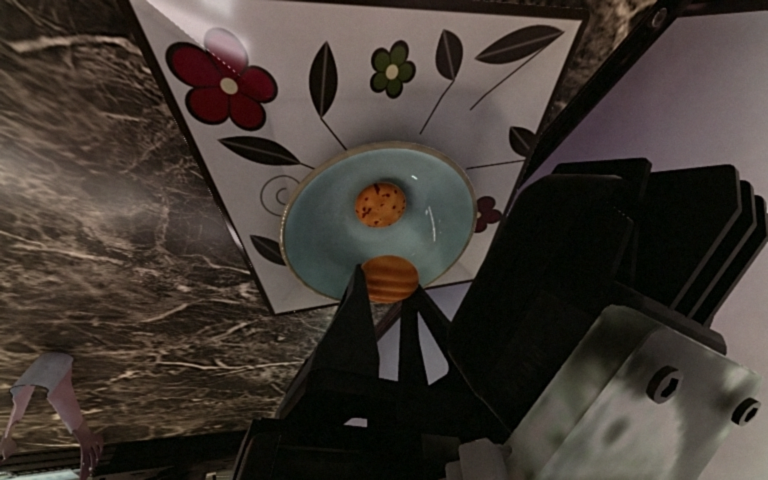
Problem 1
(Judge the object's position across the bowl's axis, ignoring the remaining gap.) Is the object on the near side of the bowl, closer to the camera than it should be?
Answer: No

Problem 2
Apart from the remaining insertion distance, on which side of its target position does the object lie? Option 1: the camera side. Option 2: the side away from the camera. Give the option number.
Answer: 2

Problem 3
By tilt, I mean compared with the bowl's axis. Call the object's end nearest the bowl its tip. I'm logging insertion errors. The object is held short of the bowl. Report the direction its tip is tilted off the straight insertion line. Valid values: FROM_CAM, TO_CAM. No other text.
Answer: FROM_CAM

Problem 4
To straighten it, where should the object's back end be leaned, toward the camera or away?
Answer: It should be leaned away from the camera.

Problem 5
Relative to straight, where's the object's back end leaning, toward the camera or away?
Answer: It's leaning toward the camera.

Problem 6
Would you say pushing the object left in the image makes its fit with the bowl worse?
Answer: Yes

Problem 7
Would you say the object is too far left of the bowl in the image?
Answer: Yes

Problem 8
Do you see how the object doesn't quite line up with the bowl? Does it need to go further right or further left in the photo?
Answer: It needs to go further right.

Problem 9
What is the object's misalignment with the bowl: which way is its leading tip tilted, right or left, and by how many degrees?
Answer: Right, 11.0 degrees

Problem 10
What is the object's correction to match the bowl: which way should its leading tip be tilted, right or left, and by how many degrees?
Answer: Left, 11.0 degrees
